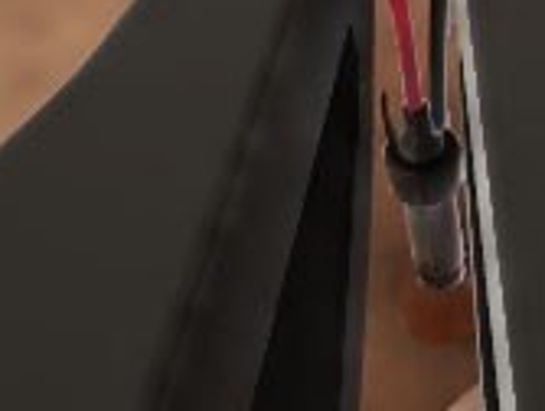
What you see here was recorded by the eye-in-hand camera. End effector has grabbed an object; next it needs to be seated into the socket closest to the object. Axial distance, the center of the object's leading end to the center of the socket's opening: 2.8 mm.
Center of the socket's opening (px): (446, 304)
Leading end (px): (441, 277)
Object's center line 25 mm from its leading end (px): (407, 36)
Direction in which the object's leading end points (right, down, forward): [0.09, 0.80, 0.59]
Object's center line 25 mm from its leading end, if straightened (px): (402, 94)
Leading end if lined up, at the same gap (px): (442, 288)
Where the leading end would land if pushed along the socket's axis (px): (445, 293)

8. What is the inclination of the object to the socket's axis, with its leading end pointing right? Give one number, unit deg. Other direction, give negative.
-3

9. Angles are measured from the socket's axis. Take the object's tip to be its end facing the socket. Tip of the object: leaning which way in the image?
Left

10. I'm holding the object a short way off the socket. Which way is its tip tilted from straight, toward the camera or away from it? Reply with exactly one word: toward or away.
toward

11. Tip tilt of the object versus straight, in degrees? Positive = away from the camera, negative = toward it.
-11°

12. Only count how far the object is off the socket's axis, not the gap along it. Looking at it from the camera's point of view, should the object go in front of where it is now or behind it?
front
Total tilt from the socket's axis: 11°
